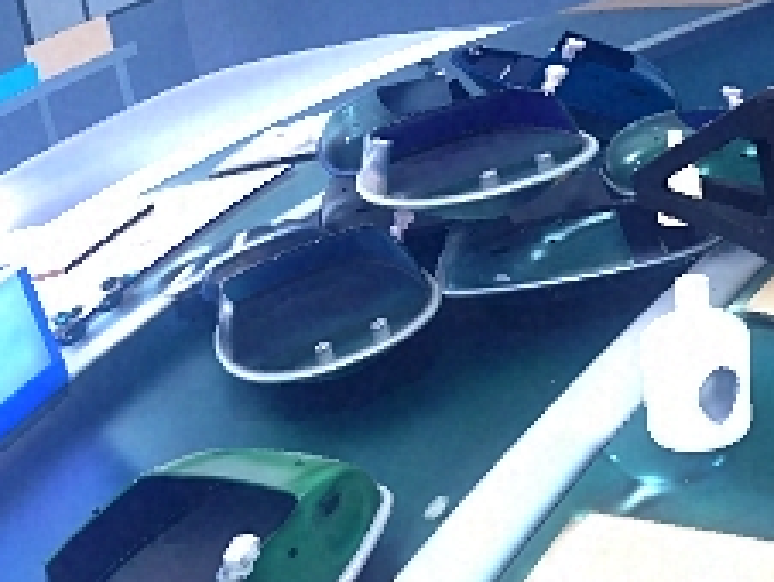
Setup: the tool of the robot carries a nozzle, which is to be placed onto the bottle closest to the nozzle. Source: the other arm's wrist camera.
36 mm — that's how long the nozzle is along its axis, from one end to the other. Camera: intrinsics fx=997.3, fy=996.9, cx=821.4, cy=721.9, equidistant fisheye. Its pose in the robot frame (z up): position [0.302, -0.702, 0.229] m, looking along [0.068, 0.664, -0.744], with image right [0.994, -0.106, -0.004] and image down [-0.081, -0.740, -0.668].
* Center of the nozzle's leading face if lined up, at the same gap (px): x=685, y=215

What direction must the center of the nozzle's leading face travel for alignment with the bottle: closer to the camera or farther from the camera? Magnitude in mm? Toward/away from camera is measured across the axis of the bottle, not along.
Unclear from this view: somewhere between 2.0 mm closer and 14.0 mm farther. I'd look again from closer, or from another side.

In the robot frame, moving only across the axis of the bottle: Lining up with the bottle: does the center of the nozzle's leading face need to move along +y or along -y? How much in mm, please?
Hard to tell from this view: probably between 3.0 mm -y and 14.0 mm +y. A closer look or another angle would help.

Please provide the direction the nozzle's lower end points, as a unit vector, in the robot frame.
[0.02, -0.02, -1.00]
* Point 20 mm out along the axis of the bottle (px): x=687, y=235

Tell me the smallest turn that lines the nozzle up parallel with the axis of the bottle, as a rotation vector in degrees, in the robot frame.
[1, 1, 0]
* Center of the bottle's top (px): x=690, y=280
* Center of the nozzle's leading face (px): x=680, y=218

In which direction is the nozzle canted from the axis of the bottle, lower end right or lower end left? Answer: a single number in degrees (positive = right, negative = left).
1

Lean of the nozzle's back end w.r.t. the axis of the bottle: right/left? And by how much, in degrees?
Left, 1 degree
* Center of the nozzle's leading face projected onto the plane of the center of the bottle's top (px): x=685, y=283
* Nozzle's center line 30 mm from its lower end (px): x=673, y=147
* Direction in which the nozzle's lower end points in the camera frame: [0.03, 0.68, 0.73]
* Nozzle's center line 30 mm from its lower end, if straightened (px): x=675, y=147

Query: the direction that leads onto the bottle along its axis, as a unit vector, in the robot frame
[0.00, 0.00, -1.00]
